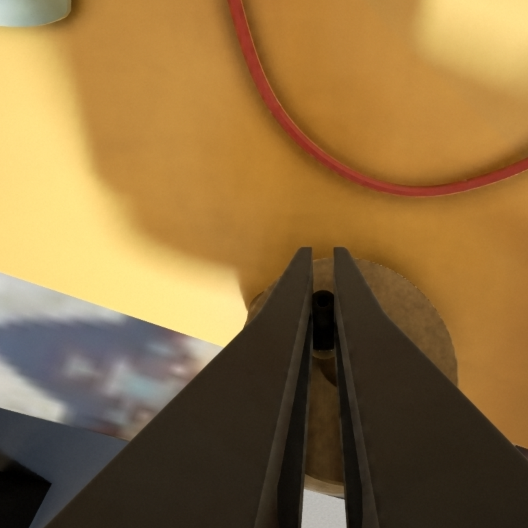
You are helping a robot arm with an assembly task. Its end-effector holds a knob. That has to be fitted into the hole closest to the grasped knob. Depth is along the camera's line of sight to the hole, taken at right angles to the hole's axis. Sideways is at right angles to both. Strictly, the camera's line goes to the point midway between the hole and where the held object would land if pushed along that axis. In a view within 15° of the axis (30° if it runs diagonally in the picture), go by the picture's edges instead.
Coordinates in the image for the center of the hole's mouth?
(351, 353)
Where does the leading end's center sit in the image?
(324, 341)
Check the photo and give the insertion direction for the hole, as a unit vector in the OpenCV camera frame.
[-0.16, 0.60, 0.79]
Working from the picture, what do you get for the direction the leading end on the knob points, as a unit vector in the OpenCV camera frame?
[0.01, 0.70, 0.72]
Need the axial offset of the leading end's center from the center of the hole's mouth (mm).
3.3
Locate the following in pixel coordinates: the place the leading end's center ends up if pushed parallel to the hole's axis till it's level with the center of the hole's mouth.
(322, 345)
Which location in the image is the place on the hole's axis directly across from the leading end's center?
(354, 350)
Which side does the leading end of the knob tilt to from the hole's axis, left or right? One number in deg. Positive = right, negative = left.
12
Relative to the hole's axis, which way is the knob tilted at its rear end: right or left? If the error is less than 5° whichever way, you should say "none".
left
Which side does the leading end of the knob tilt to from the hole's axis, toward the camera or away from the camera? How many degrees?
2° toward
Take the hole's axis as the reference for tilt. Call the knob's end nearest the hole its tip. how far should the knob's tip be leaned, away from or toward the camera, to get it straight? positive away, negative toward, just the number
+2°
